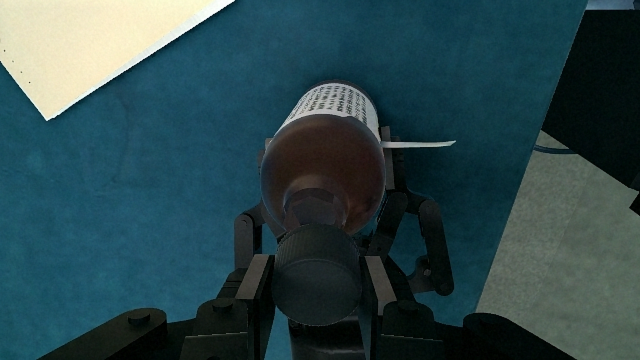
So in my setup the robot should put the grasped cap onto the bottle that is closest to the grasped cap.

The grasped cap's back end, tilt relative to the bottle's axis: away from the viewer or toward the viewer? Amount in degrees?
6 degrees away
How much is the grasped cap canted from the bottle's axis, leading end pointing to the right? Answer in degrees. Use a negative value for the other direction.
-5
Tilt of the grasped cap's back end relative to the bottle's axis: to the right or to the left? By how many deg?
5 degrees right
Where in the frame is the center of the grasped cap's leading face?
(317, 257)
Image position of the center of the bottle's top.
(312, 223)
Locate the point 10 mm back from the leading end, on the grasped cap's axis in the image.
(316, 276)
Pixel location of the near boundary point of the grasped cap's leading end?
(324, 222)
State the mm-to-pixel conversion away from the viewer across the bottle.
2.2
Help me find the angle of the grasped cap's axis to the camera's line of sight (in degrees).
37
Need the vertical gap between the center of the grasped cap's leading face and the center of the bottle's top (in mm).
26
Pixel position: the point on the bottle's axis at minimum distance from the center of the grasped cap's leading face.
(305, 255)
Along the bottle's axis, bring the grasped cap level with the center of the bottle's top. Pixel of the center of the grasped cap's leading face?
(323, 225)
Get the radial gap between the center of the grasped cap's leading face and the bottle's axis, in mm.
4
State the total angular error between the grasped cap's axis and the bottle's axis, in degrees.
7
